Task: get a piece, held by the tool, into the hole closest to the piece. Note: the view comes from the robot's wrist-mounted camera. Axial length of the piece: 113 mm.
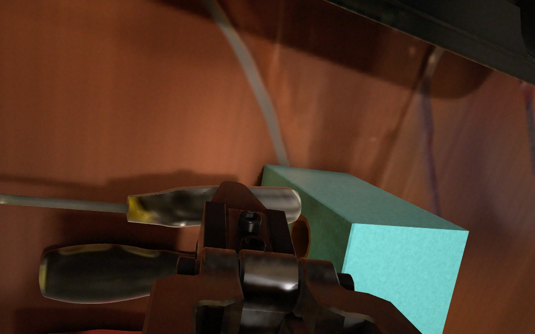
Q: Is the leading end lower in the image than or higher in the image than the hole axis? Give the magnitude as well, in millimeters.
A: Higher, 12 mm
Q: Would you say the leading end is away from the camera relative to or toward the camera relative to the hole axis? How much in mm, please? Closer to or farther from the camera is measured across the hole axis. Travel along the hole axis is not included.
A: Toward, 11 mm
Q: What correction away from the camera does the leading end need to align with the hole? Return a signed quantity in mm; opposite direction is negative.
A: 11
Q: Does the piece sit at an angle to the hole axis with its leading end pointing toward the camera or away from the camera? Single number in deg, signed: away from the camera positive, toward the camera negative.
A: 1
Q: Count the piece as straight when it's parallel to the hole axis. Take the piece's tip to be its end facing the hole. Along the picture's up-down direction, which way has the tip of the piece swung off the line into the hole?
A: Upward
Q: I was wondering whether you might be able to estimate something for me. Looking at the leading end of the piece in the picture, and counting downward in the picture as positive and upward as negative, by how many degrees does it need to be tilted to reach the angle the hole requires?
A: +4°
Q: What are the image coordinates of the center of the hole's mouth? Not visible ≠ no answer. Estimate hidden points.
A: [299, 239]
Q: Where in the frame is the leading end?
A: [296, 205]
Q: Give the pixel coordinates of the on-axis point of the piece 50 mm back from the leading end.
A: [146, 204]
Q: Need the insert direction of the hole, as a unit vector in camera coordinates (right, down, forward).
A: [0.93, 0.10, 0.36]
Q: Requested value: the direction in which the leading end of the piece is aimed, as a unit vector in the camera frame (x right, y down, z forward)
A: [0.92, 0.04, 0.39]
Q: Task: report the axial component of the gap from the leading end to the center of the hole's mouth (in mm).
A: 7 mm
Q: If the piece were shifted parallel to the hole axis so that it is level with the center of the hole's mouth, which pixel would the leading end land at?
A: [314, 207]
